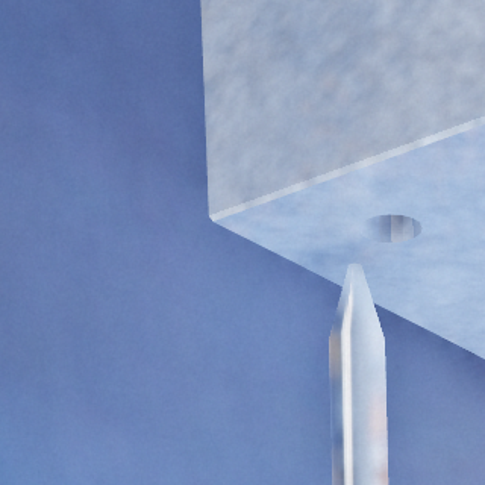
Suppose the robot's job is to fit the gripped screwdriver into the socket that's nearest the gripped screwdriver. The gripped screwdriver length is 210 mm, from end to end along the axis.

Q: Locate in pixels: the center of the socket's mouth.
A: (390, 228)
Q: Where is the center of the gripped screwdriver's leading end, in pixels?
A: (355, 265)
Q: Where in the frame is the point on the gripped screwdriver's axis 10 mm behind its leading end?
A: (356, 357)
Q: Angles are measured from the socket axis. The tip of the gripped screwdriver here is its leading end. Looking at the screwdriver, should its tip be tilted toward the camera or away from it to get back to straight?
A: away
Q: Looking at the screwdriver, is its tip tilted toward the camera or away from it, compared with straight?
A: toward
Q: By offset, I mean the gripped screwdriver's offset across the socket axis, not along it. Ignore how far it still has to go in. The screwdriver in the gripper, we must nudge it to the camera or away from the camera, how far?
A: To the camera, 3 mm.
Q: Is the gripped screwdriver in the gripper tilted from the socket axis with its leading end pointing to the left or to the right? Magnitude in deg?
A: right, 1.5°
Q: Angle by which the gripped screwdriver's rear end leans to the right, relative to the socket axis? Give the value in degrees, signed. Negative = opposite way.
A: -1.5
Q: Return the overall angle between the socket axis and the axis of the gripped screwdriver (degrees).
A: 2.6°
